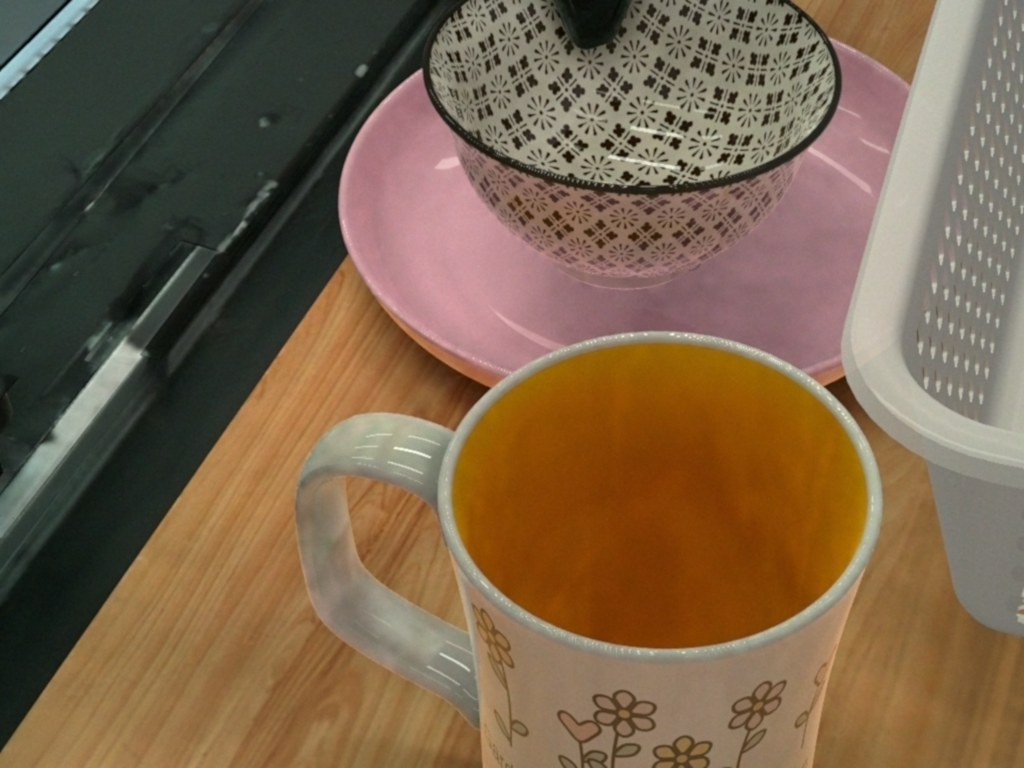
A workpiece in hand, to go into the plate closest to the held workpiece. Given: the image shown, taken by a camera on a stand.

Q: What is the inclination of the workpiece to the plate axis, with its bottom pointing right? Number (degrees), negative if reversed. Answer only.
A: -3
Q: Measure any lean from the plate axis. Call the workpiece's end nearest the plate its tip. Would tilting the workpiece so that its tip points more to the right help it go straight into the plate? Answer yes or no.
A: yes
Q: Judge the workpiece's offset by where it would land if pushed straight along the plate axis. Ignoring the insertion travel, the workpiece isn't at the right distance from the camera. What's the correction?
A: Move it farther from the camera.
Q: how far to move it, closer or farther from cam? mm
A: farther, 34 mm
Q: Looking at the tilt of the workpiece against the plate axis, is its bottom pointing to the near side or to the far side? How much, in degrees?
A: 2 degrees to the near side
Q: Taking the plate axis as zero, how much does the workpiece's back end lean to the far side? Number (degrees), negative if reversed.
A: 2
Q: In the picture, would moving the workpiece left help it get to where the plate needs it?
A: No
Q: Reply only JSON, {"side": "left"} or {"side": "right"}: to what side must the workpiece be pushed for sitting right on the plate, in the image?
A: {"side": "right"}
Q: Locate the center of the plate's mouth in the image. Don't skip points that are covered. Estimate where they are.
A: (651, 176)
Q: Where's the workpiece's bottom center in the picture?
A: (620, 236)
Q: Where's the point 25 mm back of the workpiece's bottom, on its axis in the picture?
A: (625, 168)
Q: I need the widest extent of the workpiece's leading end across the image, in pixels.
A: 170
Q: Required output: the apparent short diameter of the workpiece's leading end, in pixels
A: 105
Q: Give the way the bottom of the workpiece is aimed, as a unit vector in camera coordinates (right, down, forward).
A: [-0.01, 0.73, 0.68]
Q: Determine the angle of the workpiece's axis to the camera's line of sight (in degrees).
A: 52
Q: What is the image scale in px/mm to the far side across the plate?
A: 2.0
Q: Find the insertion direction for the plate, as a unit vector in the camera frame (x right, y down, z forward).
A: [0.04, 0.71, 0.70]
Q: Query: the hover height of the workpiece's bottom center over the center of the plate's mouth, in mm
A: 4
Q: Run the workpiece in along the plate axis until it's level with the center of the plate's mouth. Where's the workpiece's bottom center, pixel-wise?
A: (620, 245)
